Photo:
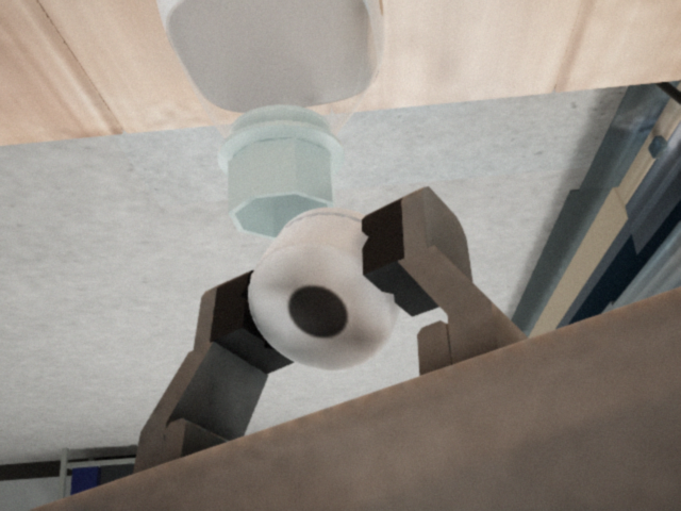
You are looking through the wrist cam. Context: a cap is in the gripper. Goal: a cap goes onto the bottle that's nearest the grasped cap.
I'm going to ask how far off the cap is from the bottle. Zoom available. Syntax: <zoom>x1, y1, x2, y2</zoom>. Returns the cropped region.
<zoom>110, 110, 480, 480</zoom>
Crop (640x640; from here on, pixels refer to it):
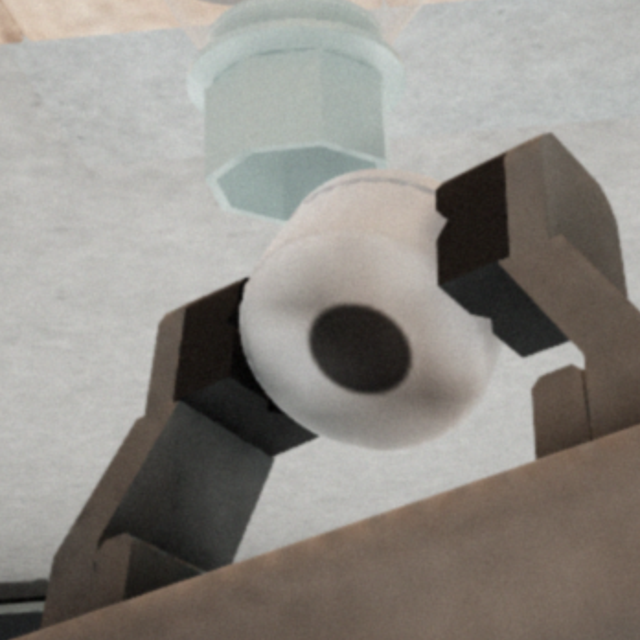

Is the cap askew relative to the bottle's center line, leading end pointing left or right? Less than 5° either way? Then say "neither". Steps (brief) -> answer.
Leading end at (397, 276)
10 mm back along its center line: (376, 317)
If it were straight, that would be at (402, 349)
The difference has a component of 25.3 px left
At about 7.97 px/mm, that's 25.3 / 7.97 = 3.2 mm
Its rear end leans asin(3.2 / 10) = 19° that way, so its leading end points right
Answer: right

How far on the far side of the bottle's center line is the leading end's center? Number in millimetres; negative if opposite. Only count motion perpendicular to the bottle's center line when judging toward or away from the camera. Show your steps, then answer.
Leading end at (397, 276), bottle at (301, 186)
Gap along the axis ≈ 15.4 mm
Pushed straight on, it lands at (390, 171)
Its miss has a component of 10.6 px toward the camera
Scale that way ≈ 3.29 px/mm
Offset = 10.6 / 3.29 = 3.2 mm
Answer: -3.2

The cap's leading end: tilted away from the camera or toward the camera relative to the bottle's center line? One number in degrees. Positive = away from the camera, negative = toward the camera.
37

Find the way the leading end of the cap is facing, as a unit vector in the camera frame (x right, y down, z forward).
[0.26, -0.48, 0.84]

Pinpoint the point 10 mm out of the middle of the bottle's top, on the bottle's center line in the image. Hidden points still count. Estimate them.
(304, 253)
